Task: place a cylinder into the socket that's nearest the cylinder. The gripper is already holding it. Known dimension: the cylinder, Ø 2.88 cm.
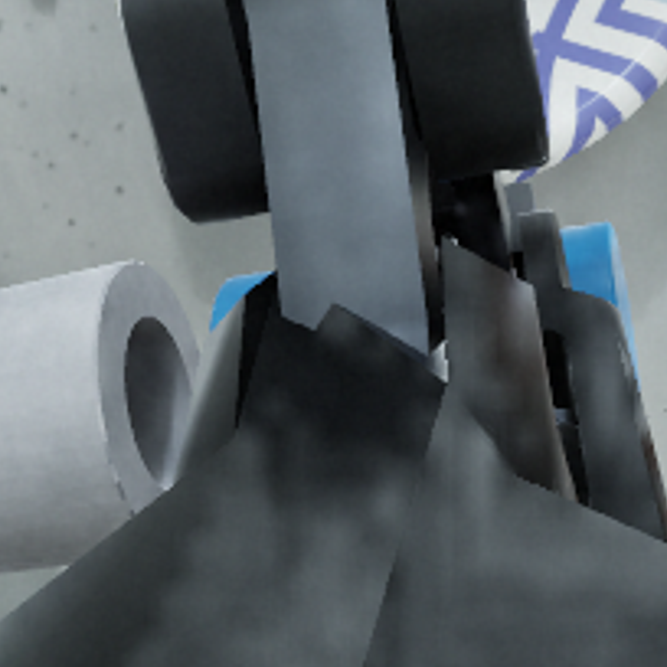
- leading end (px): x=244, y=361
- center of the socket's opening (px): x=162, y=402
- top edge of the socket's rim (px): x=147, y=316
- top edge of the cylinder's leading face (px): x=234, y=277
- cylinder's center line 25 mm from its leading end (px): x=389, y=345
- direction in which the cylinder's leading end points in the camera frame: [-0.90, 0.14, 0.42]
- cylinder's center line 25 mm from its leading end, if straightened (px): x=390, y=335
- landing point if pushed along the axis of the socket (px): x=133, y=381
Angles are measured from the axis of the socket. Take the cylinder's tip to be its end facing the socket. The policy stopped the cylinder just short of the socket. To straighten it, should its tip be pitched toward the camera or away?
Its tip should be pitched toward the camera.
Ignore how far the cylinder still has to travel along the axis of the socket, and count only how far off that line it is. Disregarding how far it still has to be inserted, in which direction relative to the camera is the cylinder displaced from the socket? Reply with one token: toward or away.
toward
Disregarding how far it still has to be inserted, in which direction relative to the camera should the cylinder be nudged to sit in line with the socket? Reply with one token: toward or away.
away
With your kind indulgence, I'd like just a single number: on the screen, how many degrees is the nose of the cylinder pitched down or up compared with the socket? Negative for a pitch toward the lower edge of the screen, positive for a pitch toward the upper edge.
+4°
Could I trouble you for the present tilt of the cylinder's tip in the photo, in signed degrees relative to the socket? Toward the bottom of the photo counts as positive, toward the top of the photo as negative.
-4°
